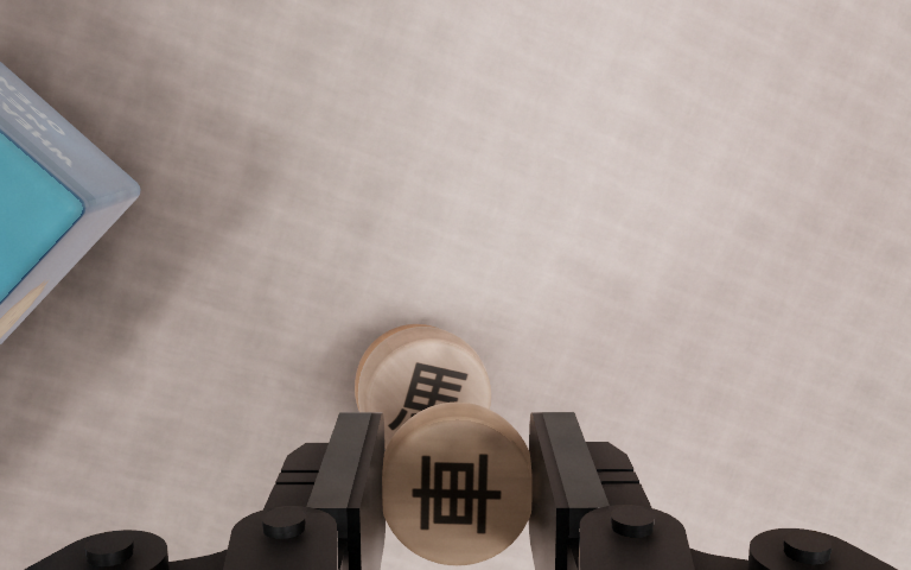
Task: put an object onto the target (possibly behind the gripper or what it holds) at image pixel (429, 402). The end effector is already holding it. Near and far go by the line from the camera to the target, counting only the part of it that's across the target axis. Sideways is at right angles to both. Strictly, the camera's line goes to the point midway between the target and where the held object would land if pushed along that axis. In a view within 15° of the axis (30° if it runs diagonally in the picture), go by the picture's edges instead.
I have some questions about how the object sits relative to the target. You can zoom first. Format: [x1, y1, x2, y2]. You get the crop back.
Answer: [290, 240, 620, 570]
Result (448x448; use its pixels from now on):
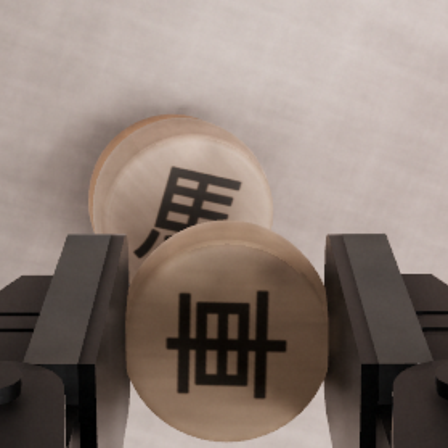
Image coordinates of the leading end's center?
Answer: (227, 314)
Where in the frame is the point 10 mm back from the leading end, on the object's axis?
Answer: (226, 343)
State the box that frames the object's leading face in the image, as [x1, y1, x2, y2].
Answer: [128, 218, 326, 409]
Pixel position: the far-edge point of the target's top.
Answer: (229, 291)
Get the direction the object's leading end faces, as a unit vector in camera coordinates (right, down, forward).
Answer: [0.00, -0.14, 0.99]
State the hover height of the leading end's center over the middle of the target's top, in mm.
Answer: 22.3
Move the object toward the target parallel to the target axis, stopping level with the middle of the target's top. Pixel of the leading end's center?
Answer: (192, 251)
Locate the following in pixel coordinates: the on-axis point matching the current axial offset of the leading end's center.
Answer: (224, 281)
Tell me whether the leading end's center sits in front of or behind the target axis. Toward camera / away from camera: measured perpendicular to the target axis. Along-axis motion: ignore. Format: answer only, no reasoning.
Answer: behind
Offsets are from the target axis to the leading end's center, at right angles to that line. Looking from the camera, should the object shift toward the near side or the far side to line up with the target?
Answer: Near side
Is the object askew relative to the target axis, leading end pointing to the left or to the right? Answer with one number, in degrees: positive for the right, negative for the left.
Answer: 9
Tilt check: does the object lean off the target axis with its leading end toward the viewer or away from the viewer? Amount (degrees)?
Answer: 10° away
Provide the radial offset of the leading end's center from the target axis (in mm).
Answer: 4.4
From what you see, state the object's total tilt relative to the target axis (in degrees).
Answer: 14
